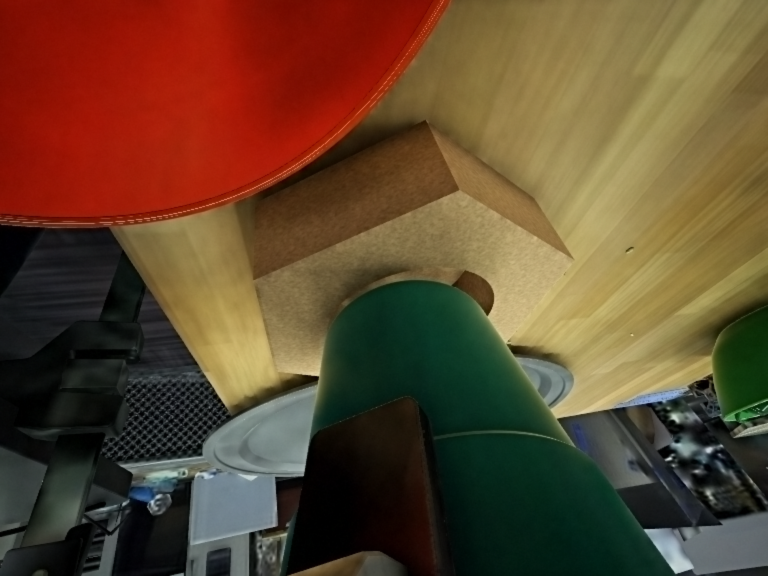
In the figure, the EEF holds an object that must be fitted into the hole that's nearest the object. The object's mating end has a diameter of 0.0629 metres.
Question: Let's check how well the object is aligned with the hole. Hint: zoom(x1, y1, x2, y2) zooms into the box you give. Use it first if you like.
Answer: zoom(190, 156, 610, 576)
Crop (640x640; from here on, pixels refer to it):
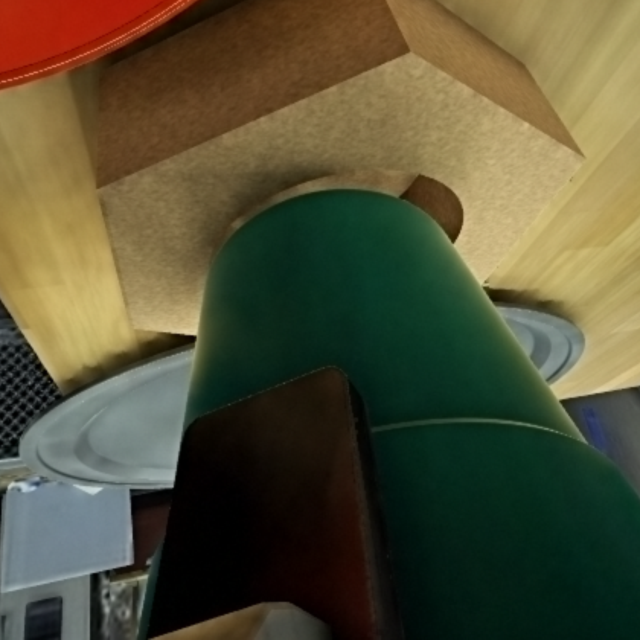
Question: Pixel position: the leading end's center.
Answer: x=329, y=285
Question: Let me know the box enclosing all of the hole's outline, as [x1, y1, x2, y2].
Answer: [209, 170, 463, 312]
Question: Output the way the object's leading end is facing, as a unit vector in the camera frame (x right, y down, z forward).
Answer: [-0.11, -0.58, 0.81]
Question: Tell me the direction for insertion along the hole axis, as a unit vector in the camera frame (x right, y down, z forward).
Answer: [-0.19, -0.80, 0.58]
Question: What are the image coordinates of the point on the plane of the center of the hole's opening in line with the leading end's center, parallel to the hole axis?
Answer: x=320, y=247
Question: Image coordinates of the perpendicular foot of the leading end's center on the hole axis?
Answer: x=348, y=289
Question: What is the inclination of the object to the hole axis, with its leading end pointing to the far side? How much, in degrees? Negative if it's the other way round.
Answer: 19
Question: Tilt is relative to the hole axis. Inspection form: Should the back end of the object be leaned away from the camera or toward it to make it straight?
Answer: The back end should be leaned 19° away from the camera.
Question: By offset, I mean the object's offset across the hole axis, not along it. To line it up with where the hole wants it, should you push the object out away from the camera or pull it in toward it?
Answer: Push out
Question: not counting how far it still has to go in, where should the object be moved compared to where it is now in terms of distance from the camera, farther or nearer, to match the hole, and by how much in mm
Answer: farther, 5.1 mm
